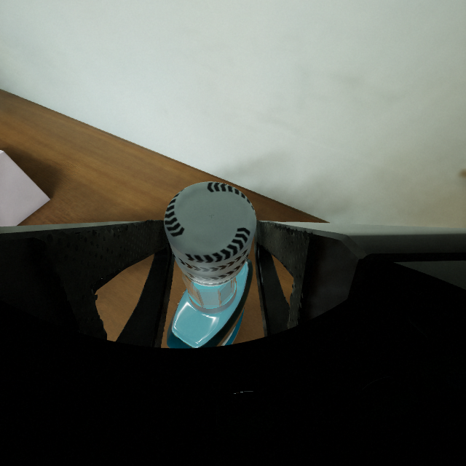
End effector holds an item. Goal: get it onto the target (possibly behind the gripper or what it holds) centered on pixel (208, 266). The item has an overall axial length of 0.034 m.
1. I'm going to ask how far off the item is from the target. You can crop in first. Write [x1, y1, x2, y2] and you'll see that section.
[120, 170, 280, 330]
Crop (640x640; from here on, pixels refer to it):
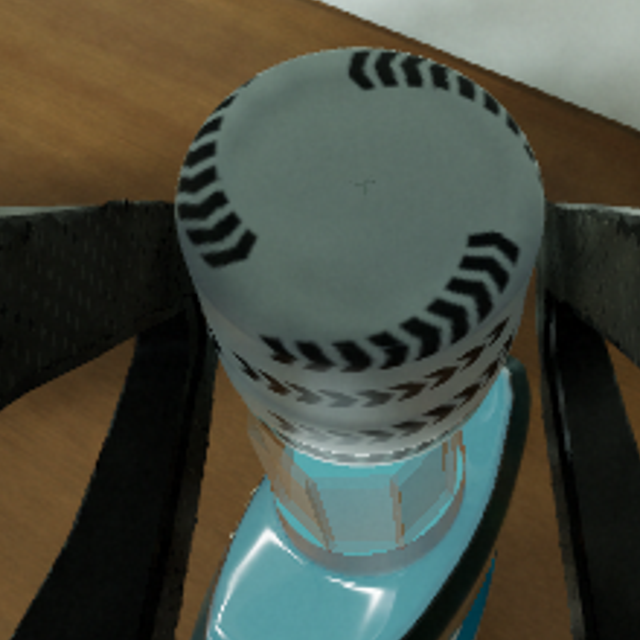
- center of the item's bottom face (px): (367,332)
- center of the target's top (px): (354,387)
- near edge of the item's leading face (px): (387,466)
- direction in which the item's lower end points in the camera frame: [-0.08, 0.45, 0.89]
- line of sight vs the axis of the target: 27 degrees
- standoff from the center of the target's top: 4 mm
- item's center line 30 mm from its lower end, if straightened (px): (345,165)
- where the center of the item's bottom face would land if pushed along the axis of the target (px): (368,346)
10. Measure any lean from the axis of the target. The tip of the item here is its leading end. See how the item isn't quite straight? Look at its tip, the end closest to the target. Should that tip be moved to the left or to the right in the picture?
Right
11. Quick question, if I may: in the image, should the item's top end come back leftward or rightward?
It should come back 2° leftward.
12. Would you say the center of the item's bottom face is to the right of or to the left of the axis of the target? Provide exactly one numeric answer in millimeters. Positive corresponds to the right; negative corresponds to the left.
+2
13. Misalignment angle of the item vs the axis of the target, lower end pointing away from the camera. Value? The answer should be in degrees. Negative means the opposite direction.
+9
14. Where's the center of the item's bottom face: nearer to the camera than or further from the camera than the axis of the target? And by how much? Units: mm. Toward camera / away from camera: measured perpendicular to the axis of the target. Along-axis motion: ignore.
further, 5 mm
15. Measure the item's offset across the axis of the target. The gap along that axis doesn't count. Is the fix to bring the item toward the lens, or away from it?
Toward the lens, 5 mm.
